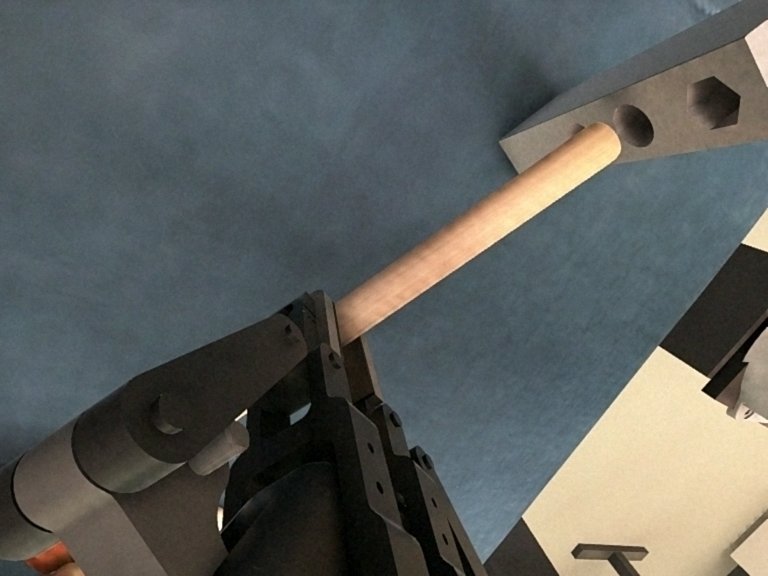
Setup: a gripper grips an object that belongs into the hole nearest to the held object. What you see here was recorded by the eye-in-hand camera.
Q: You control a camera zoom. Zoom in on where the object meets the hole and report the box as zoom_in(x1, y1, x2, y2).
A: zoom_in(470, 60, 690, 280)
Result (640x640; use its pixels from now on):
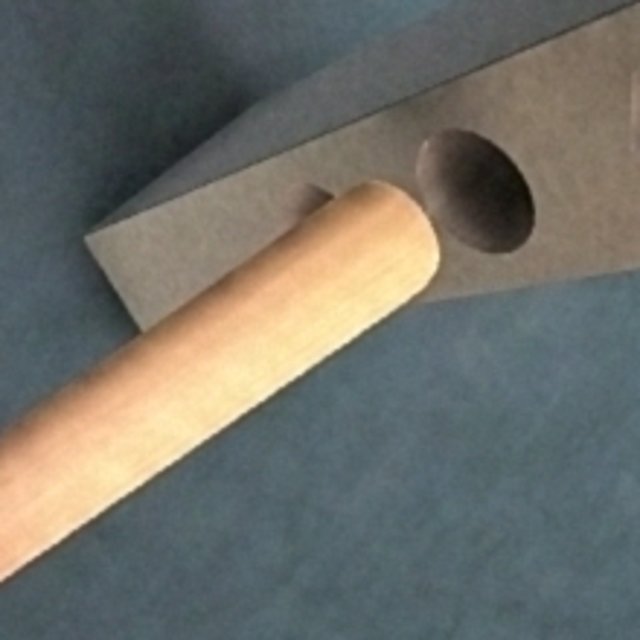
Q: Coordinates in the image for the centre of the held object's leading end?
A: (401, 227)
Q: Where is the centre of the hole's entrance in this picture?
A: (473, 193)
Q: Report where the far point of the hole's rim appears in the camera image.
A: (436, 220)
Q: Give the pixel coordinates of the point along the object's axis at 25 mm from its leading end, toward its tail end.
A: (221, 353)
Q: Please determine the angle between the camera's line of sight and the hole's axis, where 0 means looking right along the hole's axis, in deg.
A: 56.5
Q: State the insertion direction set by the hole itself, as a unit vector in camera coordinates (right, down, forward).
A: [0.80, -0.60, -0.03]
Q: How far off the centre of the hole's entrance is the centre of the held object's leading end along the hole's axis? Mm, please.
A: 11 mm
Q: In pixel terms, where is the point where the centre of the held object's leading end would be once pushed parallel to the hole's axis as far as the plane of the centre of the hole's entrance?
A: (476, 170)
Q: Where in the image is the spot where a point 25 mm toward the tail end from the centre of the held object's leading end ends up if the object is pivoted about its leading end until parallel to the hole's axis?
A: (229, 356)
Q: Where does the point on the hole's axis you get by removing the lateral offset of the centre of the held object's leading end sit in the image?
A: (399, 249)
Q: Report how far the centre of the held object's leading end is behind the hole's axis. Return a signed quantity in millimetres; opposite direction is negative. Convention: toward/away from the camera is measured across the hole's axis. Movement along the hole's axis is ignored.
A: -3
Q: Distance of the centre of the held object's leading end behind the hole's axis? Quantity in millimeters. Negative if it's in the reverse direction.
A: -3
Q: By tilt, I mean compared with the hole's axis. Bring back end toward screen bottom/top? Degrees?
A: Toward screen bottom, 2.2°
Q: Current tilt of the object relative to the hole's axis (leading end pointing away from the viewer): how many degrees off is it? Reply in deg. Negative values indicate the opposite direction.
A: -3.0
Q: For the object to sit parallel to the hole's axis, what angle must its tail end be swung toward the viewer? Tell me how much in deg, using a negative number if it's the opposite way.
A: 3.0
